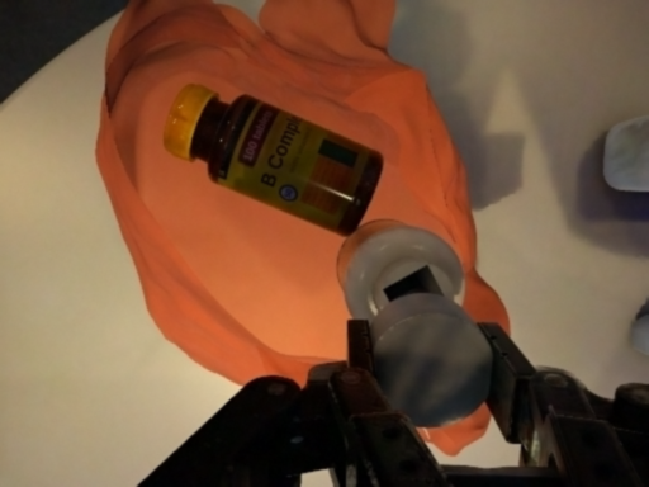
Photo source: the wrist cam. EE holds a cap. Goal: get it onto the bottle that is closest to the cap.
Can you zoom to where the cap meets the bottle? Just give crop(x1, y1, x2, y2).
crop(310, 190, 530, 410)
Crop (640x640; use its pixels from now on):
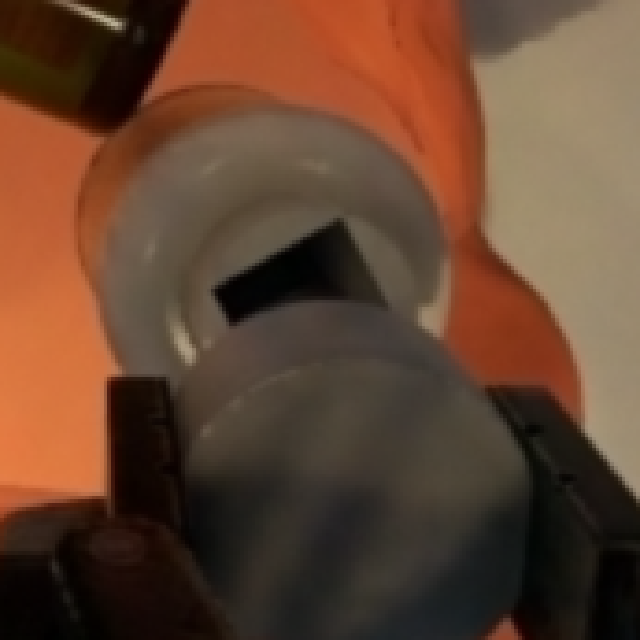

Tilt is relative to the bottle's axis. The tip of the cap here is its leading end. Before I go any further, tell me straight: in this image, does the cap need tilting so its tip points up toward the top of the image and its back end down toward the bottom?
No

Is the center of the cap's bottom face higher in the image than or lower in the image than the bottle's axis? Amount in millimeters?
8.6 mm lower

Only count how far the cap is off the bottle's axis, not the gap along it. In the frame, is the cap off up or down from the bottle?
down
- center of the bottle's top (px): (310, 317)
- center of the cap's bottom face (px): (323, 451)
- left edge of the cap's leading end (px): (160, 448)
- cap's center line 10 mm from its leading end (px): (337, 493)
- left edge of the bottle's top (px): (200, 318)
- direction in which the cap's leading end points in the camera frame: [0.03, -0.26, 0.97]
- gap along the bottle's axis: 33.9 mm
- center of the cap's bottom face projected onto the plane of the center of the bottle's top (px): (267, 377)
